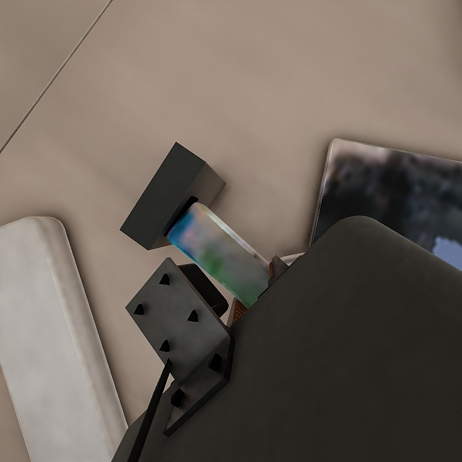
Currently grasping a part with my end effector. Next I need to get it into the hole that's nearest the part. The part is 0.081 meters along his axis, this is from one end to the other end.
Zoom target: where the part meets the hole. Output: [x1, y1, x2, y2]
[90, 140, 300, 350]
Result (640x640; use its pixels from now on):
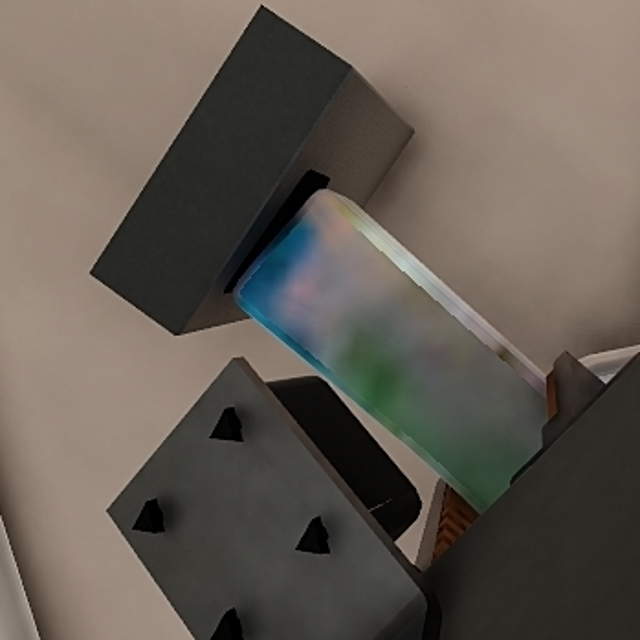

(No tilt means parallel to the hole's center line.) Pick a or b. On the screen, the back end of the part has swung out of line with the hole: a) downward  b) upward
a

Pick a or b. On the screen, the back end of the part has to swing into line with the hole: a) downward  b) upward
b
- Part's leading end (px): (285, 238)
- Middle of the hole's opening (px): (279, 232)
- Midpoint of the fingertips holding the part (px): (526, 441)
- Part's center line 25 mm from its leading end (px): (372, 314)
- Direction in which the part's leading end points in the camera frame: [-0.76, -0.65, 0.08]
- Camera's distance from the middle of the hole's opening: 19.3 cm
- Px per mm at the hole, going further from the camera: 1.1
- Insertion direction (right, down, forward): [-0.82, -0.57, 0.08]
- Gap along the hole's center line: 2.3 mm
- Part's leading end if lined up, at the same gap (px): (288, 238)
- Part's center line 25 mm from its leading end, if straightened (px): (379, 304)
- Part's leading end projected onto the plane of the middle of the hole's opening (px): (277, 232)
